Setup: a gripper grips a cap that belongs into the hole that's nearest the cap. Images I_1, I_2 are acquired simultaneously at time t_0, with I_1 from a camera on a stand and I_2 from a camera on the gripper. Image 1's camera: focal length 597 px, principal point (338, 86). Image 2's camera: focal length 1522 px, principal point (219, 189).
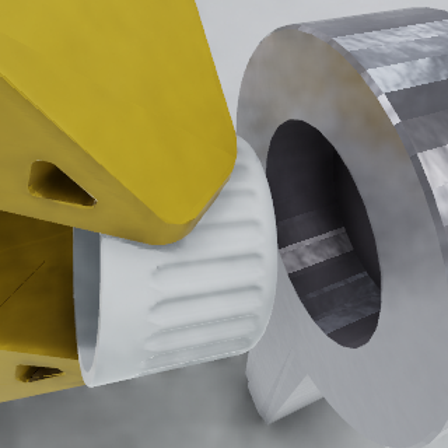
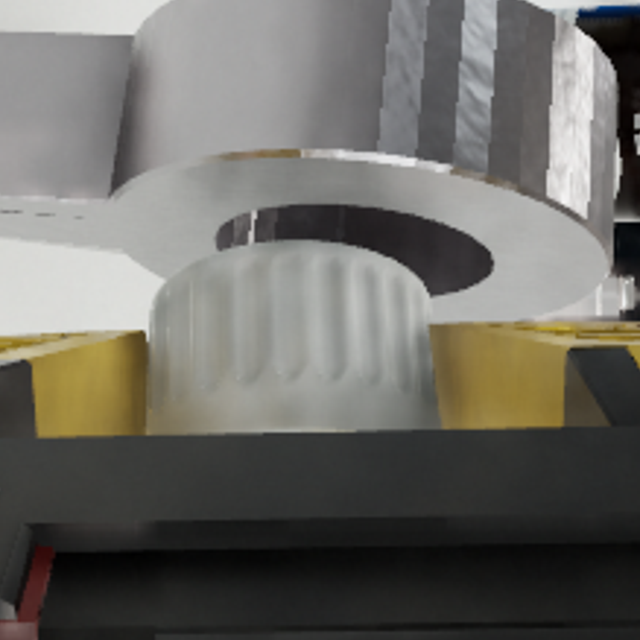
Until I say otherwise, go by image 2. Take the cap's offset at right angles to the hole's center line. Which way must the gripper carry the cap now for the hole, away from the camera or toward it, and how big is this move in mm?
Away from the camera, 5.5 mm.
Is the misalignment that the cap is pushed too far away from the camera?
No
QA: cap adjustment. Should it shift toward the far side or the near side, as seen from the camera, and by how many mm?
Far side, 5.5 mm
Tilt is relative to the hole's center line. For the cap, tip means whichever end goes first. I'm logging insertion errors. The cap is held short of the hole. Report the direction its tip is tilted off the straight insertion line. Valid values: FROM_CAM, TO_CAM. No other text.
FROM_CAM
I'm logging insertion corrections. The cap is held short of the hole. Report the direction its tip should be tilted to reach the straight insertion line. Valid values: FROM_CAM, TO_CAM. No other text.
TO_CAM
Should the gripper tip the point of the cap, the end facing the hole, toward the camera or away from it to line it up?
Toward the camera
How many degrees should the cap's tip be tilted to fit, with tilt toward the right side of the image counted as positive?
7°
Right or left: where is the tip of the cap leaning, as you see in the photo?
left
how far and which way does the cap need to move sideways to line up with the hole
6.2 mm right
